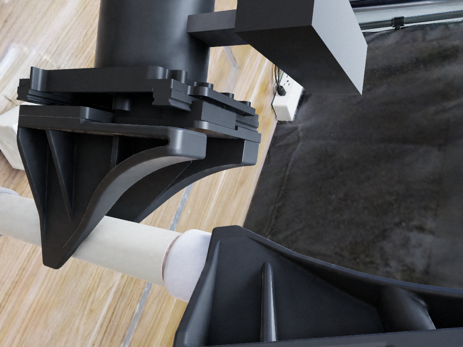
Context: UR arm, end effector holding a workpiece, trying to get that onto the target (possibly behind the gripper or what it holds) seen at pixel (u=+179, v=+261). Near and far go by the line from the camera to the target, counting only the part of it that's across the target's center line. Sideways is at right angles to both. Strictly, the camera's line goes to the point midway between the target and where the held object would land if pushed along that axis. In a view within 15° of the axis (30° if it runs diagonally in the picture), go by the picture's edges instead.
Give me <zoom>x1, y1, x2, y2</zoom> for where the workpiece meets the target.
<zoom>120, 220, 230, 330</zoom>
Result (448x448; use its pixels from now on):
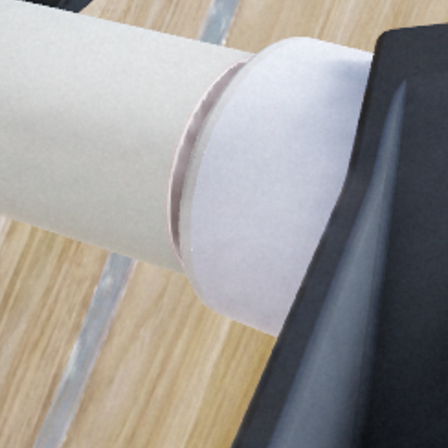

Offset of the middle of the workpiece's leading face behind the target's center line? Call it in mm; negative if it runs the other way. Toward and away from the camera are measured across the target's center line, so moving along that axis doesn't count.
3

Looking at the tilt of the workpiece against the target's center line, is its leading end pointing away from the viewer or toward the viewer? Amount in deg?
Away, 1°
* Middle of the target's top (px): (243,168)
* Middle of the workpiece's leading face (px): (269,174)
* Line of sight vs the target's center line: 56°
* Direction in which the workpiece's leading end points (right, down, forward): [-0.86, -0.12, 0.50]
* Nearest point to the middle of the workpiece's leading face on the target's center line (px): (254,171)
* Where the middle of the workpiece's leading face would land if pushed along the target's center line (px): (258,170)
